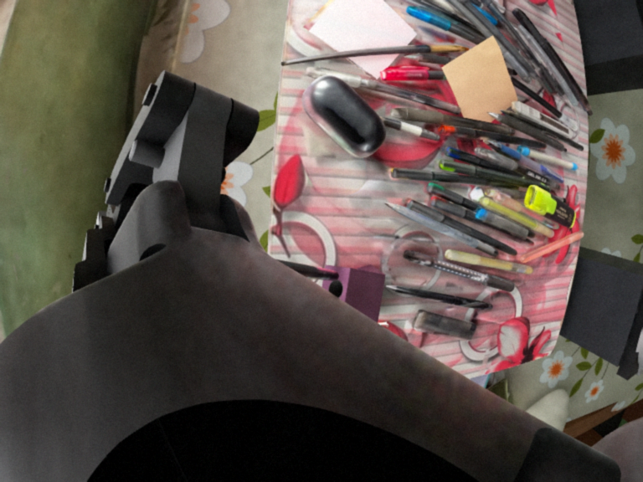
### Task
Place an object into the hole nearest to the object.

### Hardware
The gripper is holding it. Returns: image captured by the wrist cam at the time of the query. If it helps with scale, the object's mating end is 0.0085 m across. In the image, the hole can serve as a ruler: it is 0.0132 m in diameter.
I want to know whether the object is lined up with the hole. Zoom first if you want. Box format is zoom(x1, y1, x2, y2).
zoom(280, 210, 380, 310)
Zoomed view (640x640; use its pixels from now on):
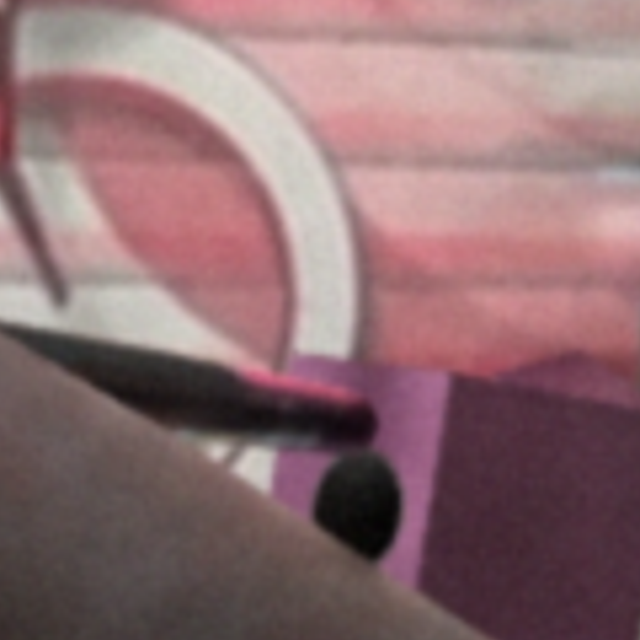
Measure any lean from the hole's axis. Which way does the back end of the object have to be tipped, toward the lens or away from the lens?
Toward the lens
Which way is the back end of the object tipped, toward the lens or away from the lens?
Away from the lens
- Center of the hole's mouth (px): x=356, y=510
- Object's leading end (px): x=361, y=426
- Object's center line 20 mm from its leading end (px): x=229, y=404
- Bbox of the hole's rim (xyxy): [315, 452, 400, 568]
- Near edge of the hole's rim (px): x=399, y=517
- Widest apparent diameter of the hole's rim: 117 px
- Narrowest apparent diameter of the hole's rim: 85 px
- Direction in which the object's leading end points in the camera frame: [0.74, 0.19, 0.64]
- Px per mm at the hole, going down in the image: 8.8
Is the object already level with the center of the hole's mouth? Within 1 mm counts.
Yes
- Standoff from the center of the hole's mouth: 0.5 mm
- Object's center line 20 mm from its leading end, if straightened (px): x=236, y=404
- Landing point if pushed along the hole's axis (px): x=364, y=426
